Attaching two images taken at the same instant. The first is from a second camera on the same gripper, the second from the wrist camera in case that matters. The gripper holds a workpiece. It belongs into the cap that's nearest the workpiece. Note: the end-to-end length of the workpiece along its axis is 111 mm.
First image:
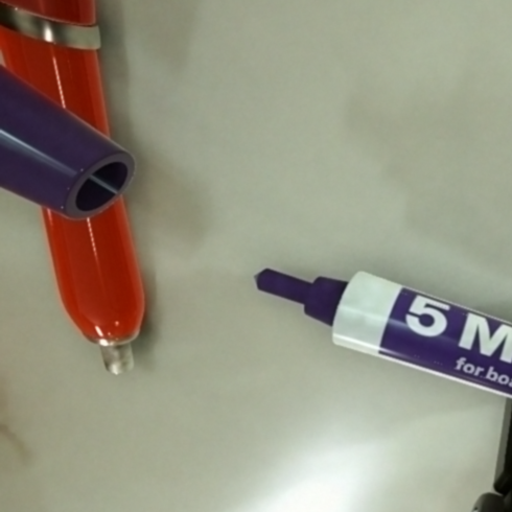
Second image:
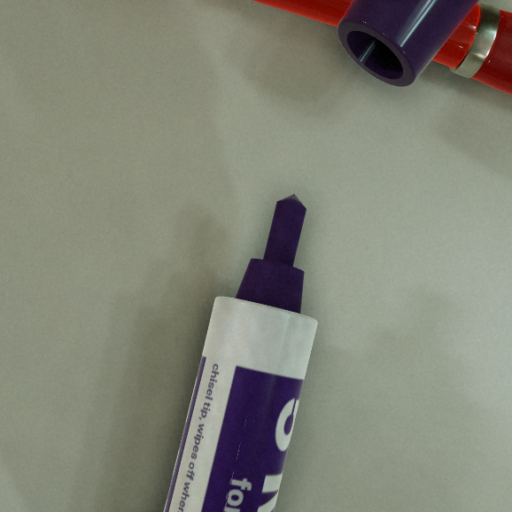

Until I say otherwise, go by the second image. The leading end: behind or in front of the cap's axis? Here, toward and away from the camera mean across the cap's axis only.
in front
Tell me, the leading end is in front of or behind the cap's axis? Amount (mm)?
in front, 3.1 mm
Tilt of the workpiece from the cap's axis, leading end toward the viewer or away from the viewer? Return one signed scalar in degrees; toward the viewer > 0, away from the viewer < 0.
-4
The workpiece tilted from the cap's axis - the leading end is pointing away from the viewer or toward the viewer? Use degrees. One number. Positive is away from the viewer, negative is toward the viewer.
4
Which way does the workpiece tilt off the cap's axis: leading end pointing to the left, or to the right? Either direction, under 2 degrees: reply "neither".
left
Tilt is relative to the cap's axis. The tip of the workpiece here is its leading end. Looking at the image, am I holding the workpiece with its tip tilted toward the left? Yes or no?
Yes
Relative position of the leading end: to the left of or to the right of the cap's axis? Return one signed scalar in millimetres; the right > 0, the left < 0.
2.0
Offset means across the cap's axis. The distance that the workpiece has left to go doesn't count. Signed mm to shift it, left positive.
2.0 mm
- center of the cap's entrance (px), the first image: (102, 186)
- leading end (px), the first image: (253, 275)
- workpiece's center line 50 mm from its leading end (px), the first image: (481, 350)
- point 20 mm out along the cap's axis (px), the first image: (222, 254)
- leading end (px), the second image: (294, 193)
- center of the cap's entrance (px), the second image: (374, 55)
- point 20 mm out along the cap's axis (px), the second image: (306, 154)
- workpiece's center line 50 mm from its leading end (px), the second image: (222, 495)
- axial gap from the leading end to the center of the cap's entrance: 27.0 mm
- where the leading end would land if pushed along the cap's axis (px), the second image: (389, 56)
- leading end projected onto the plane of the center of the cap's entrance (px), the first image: (90, 184)
